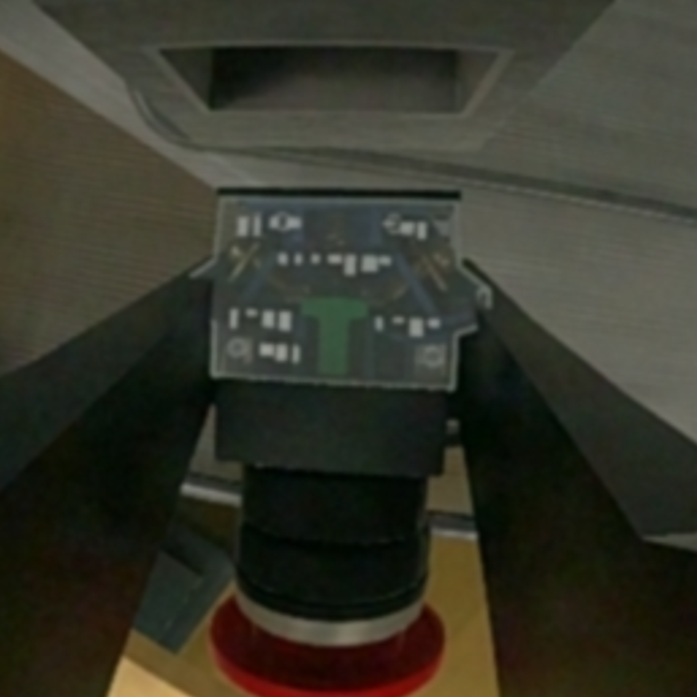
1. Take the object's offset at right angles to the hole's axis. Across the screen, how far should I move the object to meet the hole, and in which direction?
2.8 mm to the left

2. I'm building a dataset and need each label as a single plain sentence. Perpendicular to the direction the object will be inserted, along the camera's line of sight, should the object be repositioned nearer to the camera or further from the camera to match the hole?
It should be repositioned nearer to the camera.
